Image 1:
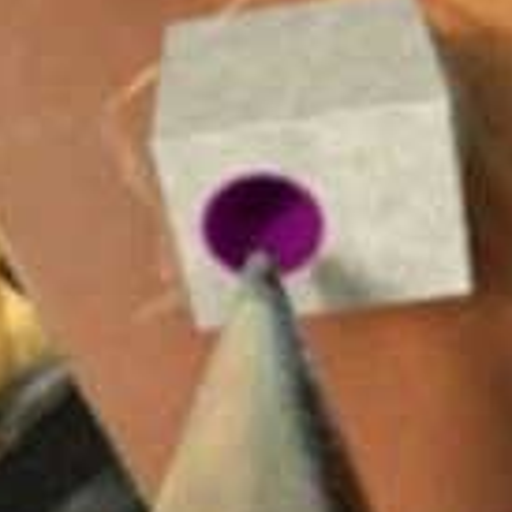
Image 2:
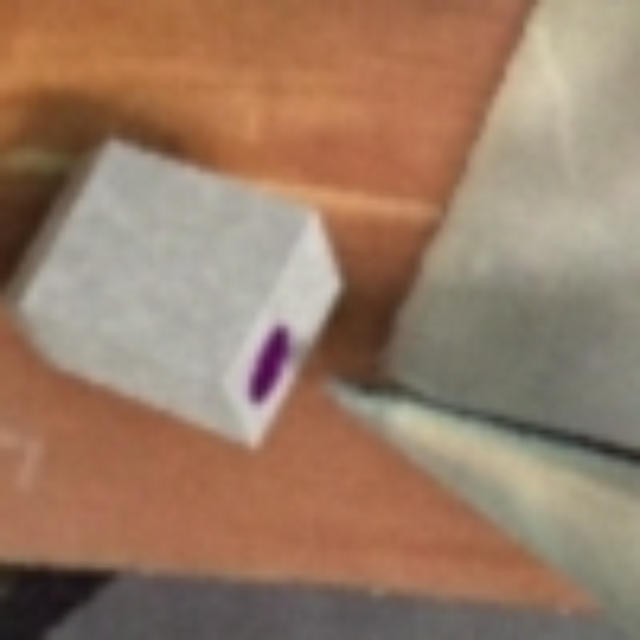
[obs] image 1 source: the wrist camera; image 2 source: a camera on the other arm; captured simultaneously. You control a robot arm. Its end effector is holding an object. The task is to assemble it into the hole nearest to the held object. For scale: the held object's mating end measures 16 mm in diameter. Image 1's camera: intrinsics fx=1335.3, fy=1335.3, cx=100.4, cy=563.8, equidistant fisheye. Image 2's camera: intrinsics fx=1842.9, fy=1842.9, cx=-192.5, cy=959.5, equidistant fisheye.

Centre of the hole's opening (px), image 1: [262, 227]
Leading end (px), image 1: [261, 255]
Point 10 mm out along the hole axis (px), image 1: [263, 259]
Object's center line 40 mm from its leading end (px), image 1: [265, 442]
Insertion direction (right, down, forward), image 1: [0.09, -0.69, 0.72]
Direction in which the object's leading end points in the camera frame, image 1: [0.07, -0.76, 0.65]
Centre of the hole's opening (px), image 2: [269, 365]
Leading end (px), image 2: [321, 381]
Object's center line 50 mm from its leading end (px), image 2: [532, 480]
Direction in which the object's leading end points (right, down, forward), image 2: [-0.82, -0.48, 0.32]
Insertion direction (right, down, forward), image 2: [-0.79, -0.47, 0.41]
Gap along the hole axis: 1.32 cm
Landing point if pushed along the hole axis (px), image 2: [267, 359]
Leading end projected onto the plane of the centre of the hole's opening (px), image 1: [260, 212]
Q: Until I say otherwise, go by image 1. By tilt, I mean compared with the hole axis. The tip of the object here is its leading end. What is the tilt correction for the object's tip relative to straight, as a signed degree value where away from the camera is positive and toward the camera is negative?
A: +5.2°
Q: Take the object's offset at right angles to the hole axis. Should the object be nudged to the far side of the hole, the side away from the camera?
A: Yes
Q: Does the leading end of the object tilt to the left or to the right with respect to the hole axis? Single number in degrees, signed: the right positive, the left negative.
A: -0.4
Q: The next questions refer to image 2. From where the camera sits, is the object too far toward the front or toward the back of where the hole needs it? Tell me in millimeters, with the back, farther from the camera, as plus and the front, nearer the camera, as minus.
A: -2.4 mm
